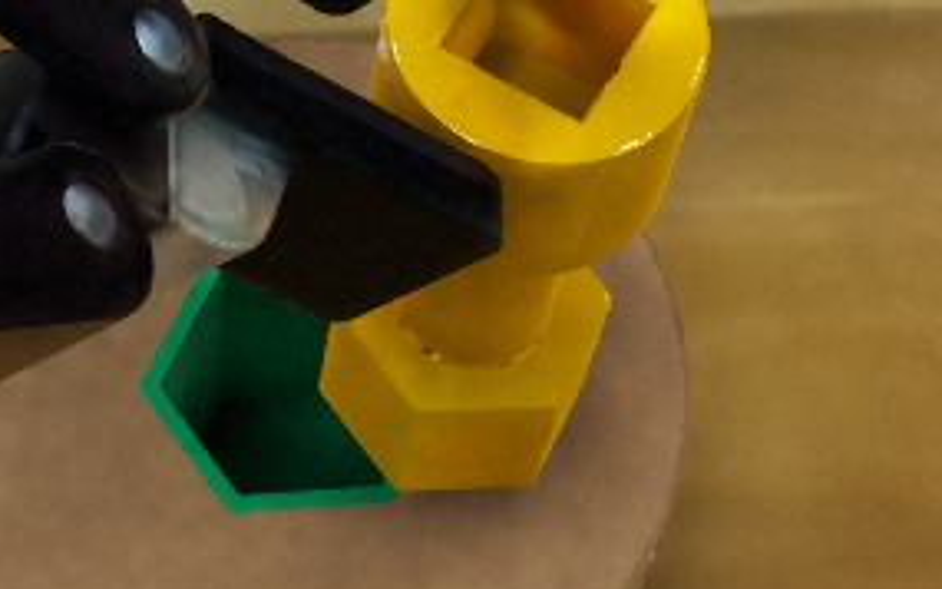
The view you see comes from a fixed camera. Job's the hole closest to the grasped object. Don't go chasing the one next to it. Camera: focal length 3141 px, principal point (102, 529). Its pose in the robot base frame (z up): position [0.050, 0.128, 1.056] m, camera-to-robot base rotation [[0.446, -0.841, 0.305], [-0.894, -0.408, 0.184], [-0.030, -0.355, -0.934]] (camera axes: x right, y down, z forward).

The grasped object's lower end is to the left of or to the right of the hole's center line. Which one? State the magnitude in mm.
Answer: right, 16 mm

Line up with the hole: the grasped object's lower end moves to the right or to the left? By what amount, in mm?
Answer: left, 16 mm

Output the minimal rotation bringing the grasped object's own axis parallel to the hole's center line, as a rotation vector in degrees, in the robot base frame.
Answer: [-1, -6, 0]

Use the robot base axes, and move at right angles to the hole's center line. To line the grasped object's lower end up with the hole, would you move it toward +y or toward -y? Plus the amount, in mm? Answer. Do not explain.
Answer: +y, 15 mm

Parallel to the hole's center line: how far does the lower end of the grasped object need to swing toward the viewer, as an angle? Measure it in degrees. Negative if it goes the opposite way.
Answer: -5

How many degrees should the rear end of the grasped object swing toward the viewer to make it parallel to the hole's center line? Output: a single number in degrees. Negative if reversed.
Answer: +5

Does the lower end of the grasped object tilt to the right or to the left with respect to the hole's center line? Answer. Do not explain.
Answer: left

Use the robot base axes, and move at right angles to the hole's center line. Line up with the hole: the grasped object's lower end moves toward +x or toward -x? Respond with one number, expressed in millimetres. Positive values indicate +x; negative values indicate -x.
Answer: -5

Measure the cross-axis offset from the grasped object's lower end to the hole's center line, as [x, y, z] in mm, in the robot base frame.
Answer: [-5.3, 15.2, 0.0]

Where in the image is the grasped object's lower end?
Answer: (450, 385)

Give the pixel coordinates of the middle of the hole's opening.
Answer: (299, 376)

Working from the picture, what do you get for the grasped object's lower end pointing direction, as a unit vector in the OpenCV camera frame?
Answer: [-0.02, 0.43, 0.90]

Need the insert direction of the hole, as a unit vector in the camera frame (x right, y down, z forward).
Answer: [0.03, 0.36, 0.93]

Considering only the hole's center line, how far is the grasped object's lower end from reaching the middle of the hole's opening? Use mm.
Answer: 2 mm

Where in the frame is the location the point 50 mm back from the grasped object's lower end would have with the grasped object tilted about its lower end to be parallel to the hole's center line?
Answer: (491, 167)

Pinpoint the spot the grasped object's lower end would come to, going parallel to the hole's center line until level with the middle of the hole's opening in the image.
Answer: (449, 392)
